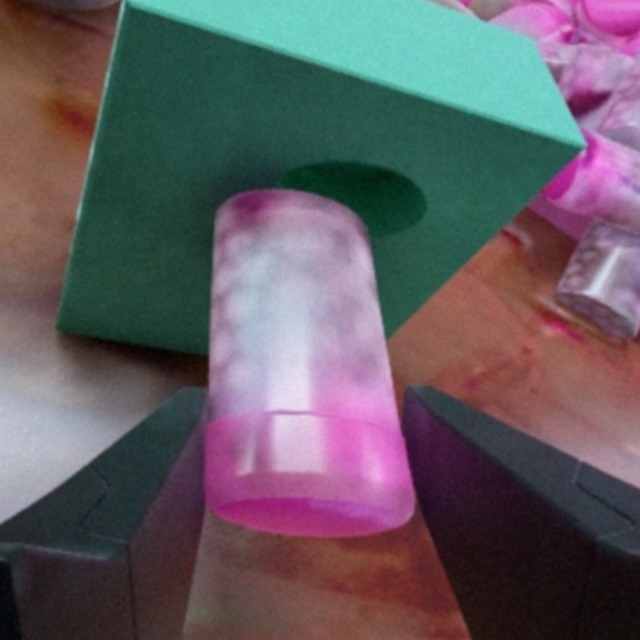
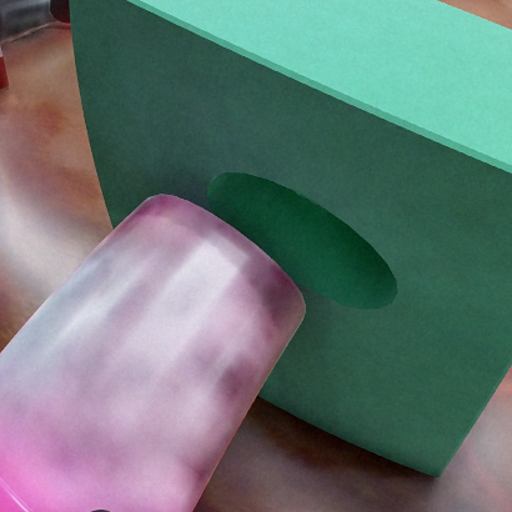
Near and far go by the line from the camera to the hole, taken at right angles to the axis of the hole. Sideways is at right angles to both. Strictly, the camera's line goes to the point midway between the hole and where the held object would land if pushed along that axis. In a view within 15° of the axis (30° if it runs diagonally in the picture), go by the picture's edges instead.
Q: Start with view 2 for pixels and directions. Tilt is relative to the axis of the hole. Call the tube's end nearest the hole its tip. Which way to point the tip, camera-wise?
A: Away from the camera.
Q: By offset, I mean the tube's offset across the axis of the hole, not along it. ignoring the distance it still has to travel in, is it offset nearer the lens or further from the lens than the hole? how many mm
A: further from the lens, 11 mm
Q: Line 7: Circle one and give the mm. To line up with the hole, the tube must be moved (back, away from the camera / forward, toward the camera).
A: Forward, toward the camera, 11 mm
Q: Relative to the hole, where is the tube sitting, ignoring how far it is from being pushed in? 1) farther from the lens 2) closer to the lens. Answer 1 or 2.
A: 1
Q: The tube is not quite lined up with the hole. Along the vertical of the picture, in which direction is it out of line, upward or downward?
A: Upward
